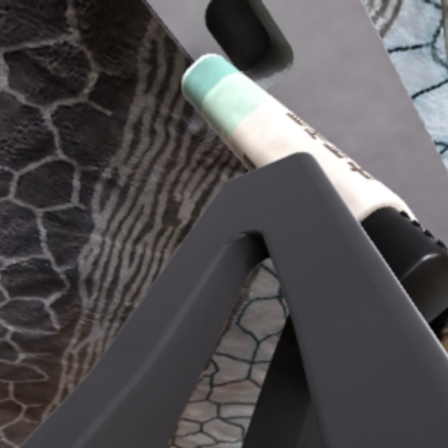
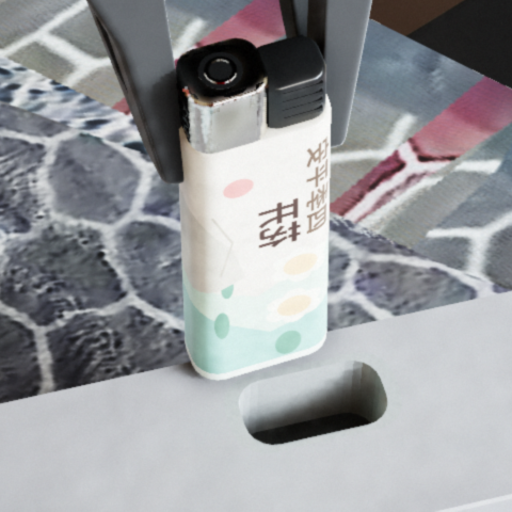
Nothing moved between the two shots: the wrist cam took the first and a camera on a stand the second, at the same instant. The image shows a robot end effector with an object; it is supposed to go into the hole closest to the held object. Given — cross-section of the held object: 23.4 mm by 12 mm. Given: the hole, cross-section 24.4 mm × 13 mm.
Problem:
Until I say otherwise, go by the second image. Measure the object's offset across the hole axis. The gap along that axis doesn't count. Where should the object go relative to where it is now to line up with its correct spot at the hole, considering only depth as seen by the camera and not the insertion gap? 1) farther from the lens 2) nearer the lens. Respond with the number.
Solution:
2
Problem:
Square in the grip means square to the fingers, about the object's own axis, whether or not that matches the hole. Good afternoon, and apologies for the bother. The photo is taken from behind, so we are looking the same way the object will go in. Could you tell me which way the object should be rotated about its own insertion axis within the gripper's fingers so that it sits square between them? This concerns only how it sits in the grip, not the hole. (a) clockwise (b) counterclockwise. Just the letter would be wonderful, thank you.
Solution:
a
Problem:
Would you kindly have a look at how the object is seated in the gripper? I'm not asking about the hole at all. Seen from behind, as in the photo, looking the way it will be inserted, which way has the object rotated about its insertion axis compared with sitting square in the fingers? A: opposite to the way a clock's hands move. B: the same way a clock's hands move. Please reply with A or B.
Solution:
A
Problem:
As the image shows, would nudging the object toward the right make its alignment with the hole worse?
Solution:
No
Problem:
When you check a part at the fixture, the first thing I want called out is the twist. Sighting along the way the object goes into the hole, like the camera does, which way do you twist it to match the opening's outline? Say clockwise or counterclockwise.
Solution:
clockwise
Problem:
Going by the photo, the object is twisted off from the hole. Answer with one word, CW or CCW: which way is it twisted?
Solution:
CCW
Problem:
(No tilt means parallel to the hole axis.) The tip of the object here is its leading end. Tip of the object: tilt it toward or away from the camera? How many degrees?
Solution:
Toward, 3°
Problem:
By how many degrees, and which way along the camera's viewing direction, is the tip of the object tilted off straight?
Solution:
3° away from the camera
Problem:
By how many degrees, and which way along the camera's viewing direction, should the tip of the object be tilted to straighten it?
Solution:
3° toward the camera
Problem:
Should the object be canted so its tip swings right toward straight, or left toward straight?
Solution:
Left
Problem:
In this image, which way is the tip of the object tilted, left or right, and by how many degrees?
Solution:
Right, 2 degrees
